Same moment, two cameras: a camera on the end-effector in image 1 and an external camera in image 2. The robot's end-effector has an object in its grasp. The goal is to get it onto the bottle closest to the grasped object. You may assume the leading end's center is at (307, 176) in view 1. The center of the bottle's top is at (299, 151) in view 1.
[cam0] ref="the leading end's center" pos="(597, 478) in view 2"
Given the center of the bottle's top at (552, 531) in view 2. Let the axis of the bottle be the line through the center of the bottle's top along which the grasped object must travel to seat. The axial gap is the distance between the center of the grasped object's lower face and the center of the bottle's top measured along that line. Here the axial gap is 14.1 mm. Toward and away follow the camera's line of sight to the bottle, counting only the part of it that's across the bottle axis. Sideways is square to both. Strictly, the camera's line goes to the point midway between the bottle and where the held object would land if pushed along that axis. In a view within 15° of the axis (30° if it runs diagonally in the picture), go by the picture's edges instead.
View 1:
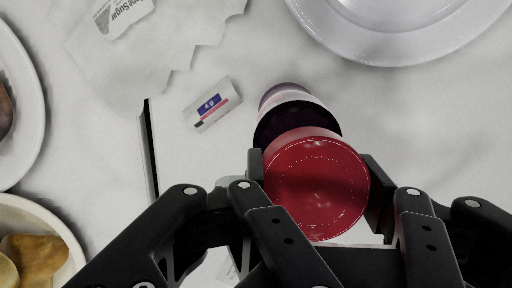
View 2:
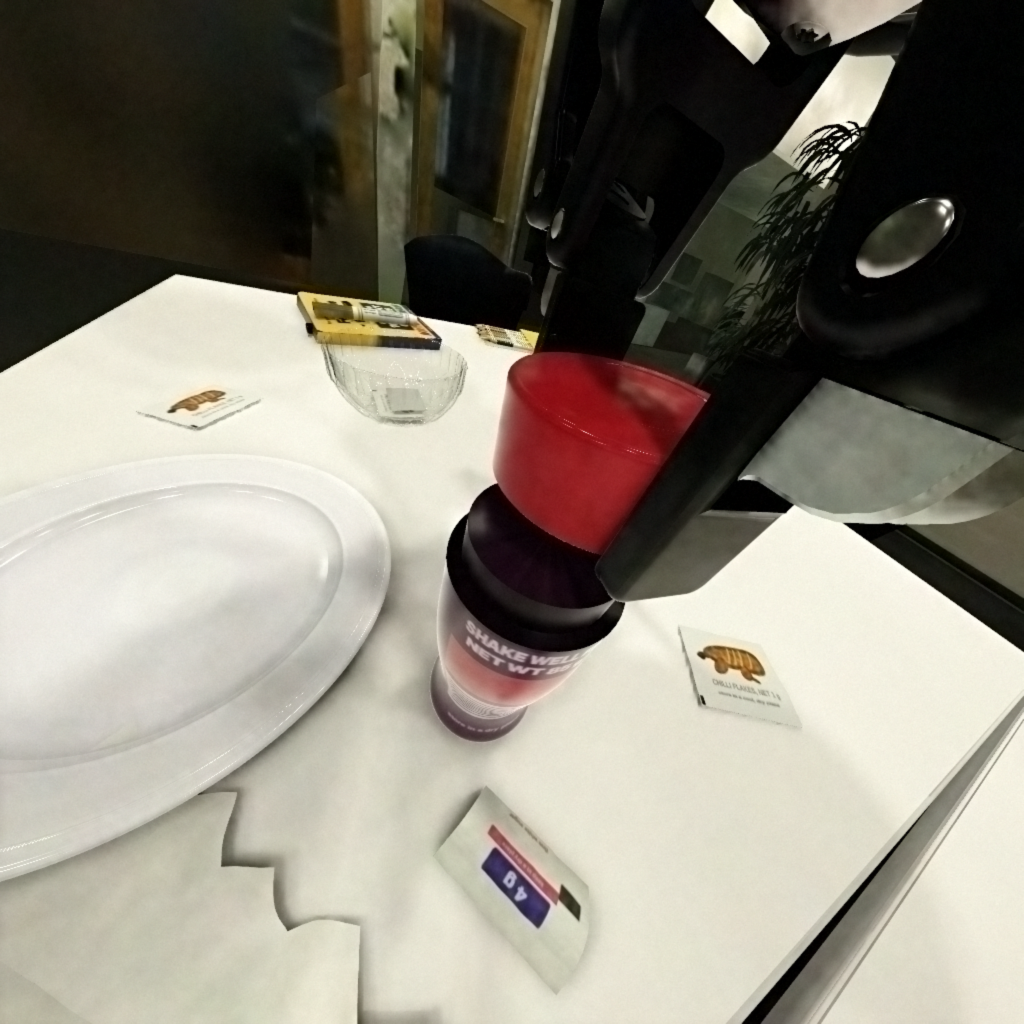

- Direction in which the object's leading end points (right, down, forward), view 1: [0.00, -0.25, 0.97]
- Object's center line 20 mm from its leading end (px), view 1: (314, 192)
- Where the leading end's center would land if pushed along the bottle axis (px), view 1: (304, 165)

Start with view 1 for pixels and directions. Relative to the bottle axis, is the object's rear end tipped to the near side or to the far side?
Near side
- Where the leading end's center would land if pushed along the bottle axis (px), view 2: (575, 520)
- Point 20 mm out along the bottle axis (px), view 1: (303, 164)

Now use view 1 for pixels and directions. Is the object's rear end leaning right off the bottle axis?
Yes

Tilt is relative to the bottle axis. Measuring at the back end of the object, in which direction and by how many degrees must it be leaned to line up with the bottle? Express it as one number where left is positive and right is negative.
+2.3°

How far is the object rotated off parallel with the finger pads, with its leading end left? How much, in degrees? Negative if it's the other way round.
-0.6
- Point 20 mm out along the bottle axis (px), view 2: (583, 465)

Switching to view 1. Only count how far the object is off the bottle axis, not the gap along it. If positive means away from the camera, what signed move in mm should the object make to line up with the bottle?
-9 mm

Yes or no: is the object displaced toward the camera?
No
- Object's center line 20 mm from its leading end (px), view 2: (635, 394)
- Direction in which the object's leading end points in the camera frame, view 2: [-0.18, 0.73, 0.66]
